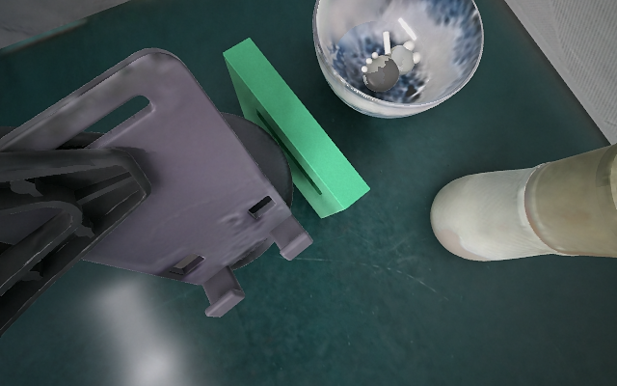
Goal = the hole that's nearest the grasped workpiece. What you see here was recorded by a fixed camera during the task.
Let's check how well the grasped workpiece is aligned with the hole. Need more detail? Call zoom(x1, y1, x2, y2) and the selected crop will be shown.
zoom(100, 30, 390, 320)
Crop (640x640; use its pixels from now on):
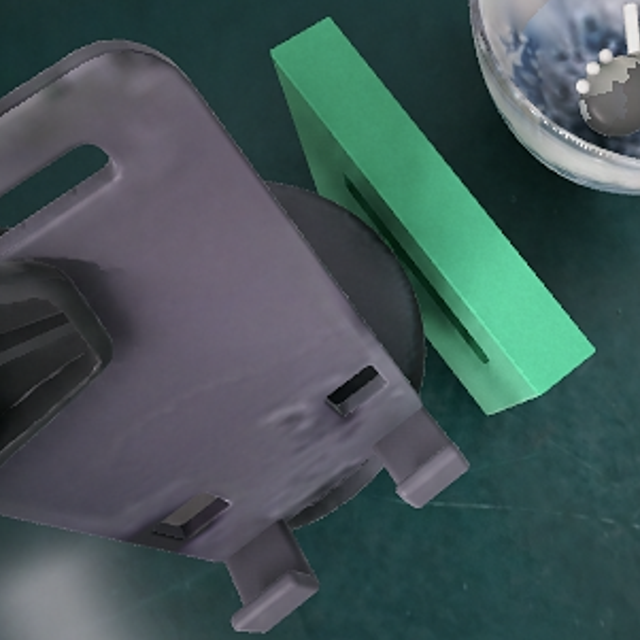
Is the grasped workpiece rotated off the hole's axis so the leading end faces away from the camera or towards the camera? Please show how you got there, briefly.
If it were straight, the grasped workpiece would be seen about 79° from end-on
It's seen about 82° from end-on
Its tail end leans 82 - 79 = 3° away from the camera, so its leading end points towards the camera
Final answer: towards
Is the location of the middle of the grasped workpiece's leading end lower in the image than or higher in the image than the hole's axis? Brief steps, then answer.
Leading end at [390, 249], hole at [414, 269]
Gap along the axis ≈ 3.2 mm
Pushed straight in, it lands at [400, 242]
Its miss has a component of 29.8 px up in the image
Scale that way ≈ 3.97 px/mm
Offset = 29.8 / 3.97 = 7.5 mm
Final answer: higher
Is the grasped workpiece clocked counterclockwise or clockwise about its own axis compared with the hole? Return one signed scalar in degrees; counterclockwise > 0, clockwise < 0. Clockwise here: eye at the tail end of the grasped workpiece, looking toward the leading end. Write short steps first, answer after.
Across its leading end, its midline runs from [363, 215] to [417, 284]
Matched to the hole, that would run from [364, 216] to [417, 284]
So it's rolled about 1° clockwise
Final answer: -1
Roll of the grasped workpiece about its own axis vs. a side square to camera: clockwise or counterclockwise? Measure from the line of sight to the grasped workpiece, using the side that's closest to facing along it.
counterclockwise
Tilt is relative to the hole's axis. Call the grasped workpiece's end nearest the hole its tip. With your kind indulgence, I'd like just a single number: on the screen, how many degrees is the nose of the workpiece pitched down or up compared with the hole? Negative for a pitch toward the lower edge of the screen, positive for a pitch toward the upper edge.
+2°
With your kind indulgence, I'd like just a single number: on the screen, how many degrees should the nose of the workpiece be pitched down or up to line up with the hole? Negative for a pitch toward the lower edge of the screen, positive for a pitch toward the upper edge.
-2°
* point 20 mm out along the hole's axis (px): [352, 313]
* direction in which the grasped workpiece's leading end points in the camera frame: [0.78, -0.61, 0.11]
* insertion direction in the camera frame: [0.79, -0.59, 0.18]
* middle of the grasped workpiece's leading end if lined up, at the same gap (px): [405, 276]
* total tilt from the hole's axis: 4°
